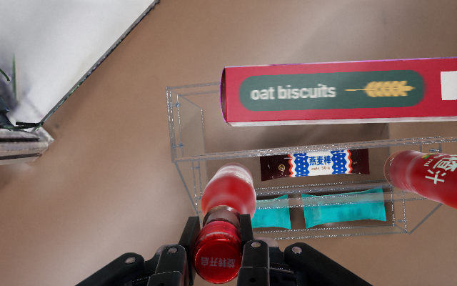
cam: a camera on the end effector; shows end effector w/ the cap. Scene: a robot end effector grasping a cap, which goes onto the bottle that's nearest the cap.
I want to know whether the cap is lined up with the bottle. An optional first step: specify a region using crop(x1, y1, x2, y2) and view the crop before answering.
crop(160, 186, 260, 286)
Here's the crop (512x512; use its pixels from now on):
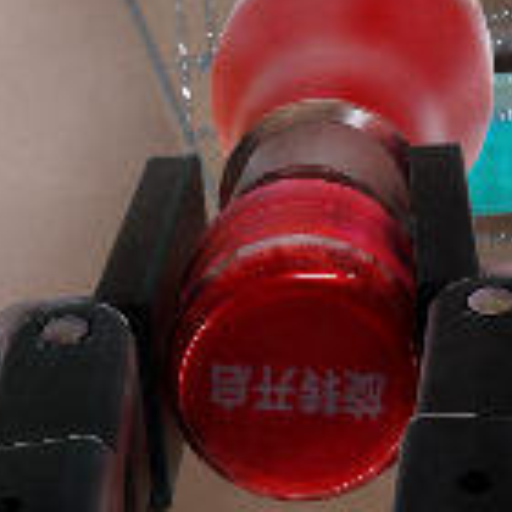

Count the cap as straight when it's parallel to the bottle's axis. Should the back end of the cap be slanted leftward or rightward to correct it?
It should be slanted leftward.

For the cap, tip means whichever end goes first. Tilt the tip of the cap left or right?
Right

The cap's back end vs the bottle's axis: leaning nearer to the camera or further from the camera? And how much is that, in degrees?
Further, 3.6 degrees

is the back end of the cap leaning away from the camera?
yes

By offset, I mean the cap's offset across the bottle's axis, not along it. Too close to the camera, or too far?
Too far.

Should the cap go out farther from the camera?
No
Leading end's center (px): [305, 290]
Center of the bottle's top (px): [309, 260]
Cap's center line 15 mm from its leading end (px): [300, 365]
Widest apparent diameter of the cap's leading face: 239 px
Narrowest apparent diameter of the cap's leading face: 225 px
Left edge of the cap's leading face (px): [188, 264]
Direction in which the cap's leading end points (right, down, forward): [0.00, -0.11, 0.99]
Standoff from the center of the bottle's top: 4.4 mm
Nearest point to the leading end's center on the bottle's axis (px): [306, 276]
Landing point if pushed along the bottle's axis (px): [308, 274]
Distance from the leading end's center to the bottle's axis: 1.7 mm
